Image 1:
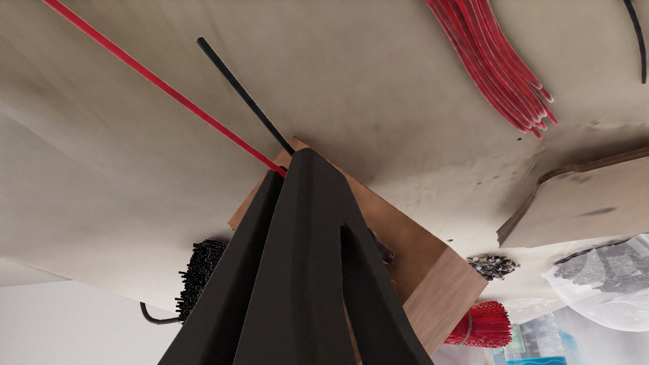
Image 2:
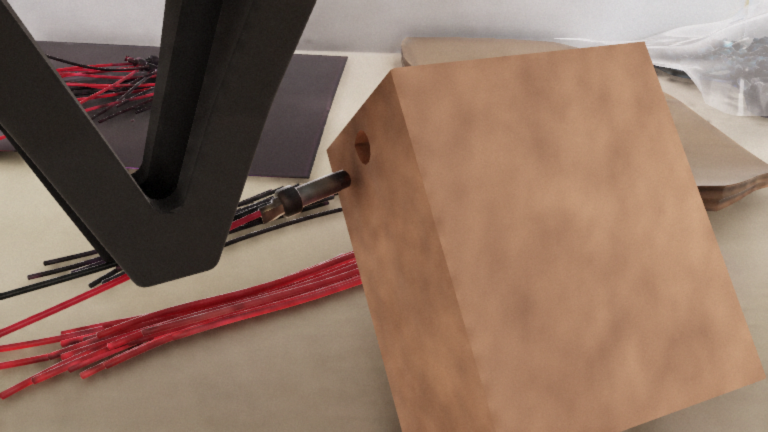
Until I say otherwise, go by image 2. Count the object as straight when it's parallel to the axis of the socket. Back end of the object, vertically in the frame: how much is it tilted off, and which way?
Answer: 12°, down

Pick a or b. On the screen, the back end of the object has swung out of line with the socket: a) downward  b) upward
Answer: a

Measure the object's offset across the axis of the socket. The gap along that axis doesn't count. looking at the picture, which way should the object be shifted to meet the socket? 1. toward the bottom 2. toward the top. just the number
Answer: 2

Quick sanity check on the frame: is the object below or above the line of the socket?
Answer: Below

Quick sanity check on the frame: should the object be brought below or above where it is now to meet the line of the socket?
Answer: Above

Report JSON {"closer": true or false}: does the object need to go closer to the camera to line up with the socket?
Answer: {"closer": true}

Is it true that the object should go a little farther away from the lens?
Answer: No
